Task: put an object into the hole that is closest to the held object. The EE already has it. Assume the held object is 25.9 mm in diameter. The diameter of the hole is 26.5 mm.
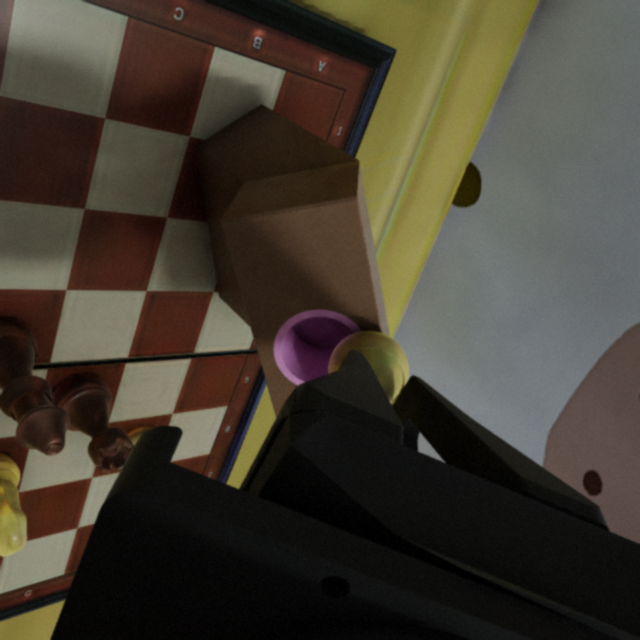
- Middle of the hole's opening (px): [320, 352]
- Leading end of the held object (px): [368, 363]
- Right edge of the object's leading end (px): [407, 366]
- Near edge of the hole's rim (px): [322, 316]
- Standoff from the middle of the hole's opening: 0.003 m
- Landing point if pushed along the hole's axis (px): [368, 358]
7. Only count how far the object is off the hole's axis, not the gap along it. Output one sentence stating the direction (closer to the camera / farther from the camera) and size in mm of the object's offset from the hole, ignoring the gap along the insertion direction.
The object is 1 mm farther from the camera.
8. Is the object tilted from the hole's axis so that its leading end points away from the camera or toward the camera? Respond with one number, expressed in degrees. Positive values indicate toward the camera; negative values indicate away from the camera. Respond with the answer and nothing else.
-1.6
